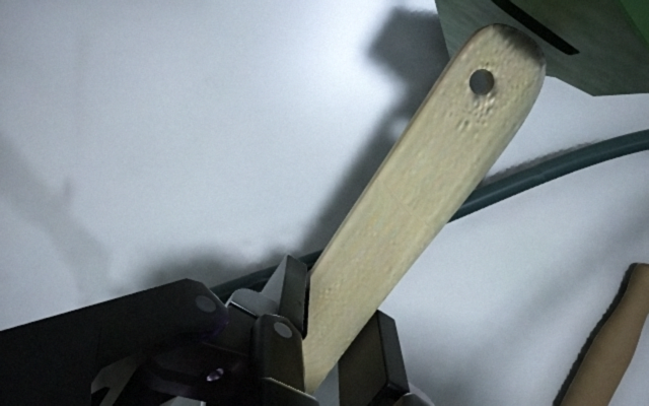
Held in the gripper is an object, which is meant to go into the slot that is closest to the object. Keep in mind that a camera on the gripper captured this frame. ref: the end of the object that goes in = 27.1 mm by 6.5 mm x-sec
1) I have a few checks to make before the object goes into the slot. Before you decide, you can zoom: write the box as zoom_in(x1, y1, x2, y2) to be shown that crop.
zoom_in(289, 0, 649, 360)
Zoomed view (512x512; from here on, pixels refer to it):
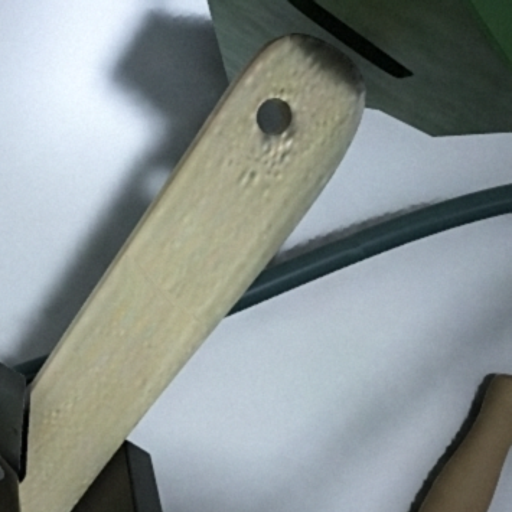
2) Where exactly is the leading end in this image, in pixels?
[334, 50]
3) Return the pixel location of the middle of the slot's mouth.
[344, 34]
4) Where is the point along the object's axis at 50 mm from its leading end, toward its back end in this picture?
[191, 256]
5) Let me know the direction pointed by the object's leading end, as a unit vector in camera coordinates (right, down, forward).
[0.55, -0.82, -0.13]
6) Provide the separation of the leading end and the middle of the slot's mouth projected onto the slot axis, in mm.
2.2 mm
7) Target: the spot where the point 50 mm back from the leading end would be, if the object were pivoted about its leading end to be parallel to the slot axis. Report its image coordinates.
[191, 255]
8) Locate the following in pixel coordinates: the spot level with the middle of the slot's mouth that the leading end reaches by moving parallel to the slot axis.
[341, 41]
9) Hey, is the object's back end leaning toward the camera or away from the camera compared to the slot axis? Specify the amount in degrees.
Toward, 1°
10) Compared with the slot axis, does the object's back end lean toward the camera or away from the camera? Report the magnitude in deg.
Toward, 1°
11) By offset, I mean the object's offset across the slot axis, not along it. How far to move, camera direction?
4.4 mm toward the camera.
